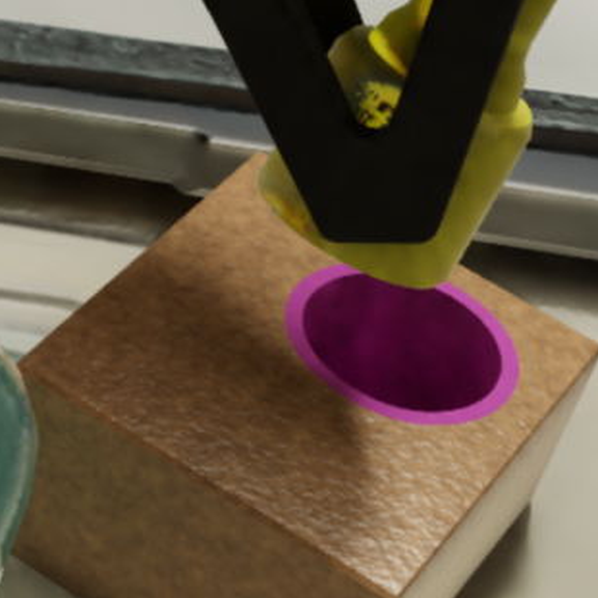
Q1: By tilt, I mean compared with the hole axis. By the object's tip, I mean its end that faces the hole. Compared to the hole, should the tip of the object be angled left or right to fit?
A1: Right.
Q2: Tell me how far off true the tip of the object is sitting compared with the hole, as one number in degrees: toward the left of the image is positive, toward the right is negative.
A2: 9°
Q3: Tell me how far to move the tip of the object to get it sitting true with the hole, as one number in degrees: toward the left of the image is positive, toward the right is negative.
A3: -9°
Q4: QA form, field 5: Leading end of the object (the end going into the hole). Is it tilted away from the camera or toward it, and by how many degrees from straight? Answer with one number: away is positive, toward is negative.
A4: -19°
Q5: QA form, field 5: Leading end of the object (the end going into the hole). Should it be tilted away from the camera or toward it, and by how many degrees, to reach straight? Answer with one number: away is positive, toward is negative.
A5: 19°
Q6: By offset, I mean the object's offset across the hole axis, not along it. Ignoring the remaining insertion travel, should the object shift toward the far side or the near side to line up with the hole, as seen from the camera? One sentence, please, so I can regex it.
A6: It should shift toward the far side.
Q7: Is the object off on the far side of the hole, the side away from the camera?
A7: No
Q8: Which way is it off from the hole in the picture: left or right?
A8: Left
